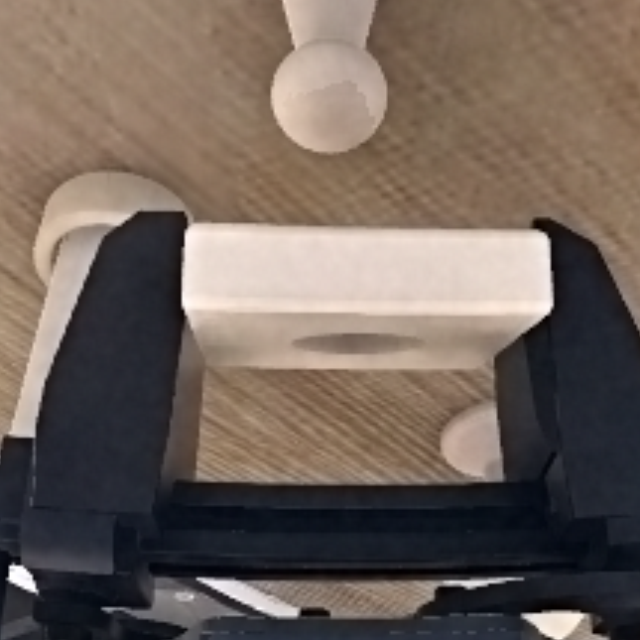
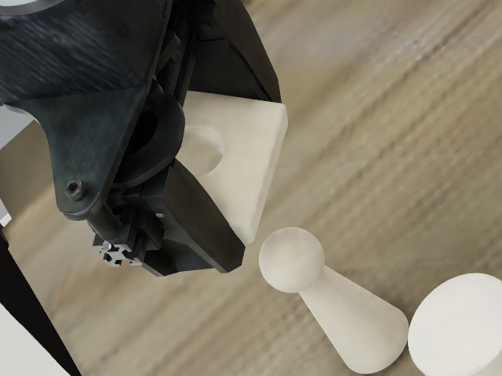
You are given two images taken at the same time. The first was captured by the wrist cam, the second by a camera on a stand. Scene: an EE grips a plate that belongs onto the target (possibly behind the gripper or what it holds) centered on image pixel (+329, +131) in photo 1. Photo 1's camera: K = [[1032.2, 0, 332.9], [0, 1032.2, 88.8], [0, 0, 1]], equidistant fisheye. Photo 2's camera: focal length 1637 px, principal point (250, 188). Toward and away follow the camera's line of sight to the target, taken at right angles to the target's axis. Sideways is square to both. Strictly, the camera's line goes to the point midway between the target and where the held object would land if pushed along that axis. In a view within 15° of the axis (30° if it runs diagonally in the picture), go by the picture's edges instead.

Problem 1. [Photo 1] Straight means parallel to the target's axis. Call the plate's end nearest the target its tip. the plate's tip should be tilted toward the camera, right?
no

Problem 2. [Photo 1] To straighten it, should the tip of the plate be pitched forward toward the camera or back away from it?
The tip should be pitched back away from the camera.

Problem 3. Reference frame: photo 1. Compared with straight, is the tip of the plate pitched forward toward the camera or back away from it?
The tip is pitched forward toward the camera.

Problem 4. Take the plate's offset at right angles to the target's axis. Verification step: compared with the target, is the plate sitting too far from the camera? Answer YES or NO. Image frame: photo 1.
NO

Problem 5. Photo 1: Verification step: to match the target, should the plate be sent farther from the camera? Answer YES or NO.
YES

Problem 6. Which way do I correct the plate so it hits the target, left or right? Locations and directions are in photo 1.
left

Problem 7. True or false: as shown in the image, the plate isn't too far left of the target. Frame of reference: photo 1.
True
